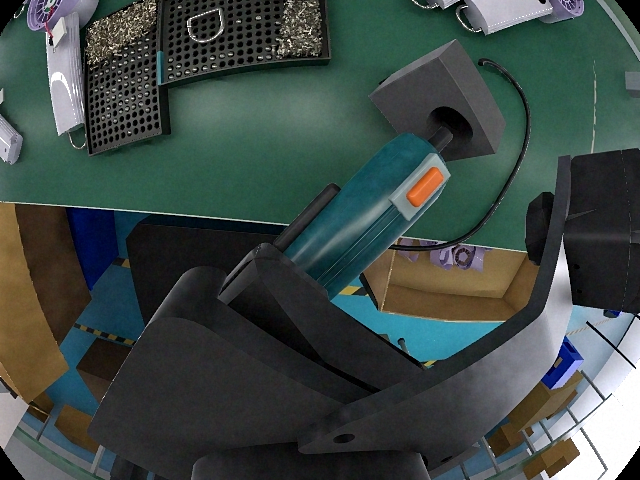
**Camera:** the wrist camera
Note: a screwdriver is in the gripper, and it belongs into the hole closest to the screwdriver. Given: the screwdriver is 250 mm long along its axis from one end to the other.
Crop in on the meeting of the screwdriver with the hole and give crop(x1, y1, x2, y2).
crop(280, 70, 480, 270)
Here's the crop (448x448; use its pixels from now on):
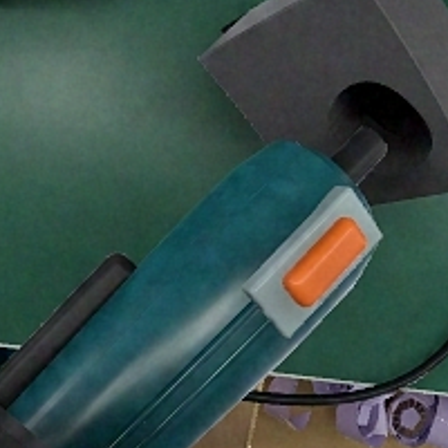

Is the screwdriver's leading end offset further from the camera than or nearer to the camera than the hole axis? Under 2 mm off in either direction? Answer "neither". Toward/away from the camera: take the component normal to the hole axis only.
neither

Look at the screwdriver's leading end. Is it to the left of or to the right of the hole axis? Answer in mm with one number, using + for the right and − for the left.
0.1

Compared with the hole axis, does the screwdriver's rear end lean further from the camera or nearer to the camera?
Further

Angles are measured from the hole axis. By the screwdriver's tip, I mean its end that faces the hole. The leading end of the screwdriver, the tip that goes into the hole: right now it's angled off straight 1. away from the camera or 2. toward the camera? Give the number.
2

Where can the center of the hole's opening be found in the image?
(378, 130)

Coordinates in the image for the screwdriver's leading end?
(373, 140)

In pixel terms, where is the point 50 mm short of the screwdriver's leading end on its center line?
(240, 278)

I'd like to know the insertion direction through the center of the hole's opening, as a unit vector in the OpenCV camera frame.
[0.60, -0.77, 0.24]

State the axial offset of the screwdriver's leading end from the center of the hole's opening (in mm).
4.9 mm

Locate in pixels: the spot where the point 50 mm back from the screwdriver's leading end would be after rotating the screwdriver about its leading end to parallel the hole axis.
(286, 279)

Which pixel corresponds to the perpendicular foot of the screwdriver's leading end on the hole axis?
(372, 141)

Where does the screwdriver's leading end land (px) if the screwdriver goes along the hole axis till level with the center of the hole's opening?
(379, 129)

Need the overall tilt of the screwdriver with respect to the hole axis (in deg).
21.6°
